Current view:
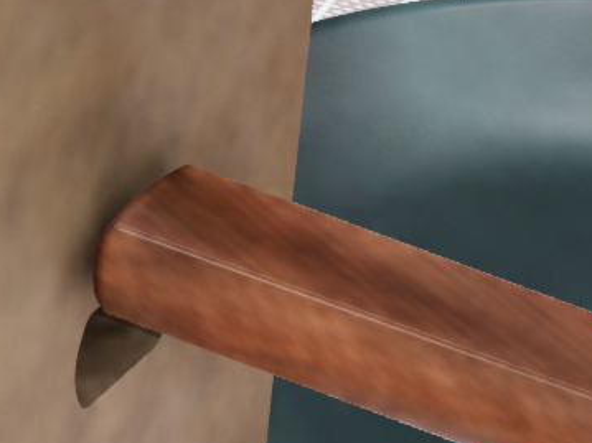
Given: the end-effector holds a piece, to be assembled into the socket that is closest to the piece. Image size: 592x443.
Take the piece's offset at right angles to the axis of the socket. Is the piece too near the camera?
Yes
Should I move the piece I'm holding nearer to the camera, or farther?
I should move it farther.
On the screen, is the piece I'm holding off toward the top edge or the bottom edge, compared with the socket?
top
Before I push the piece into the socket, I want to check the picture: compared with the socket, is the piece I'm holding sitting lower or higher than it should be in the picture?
higher
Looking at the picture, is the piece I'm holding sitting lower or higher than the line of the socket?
higher
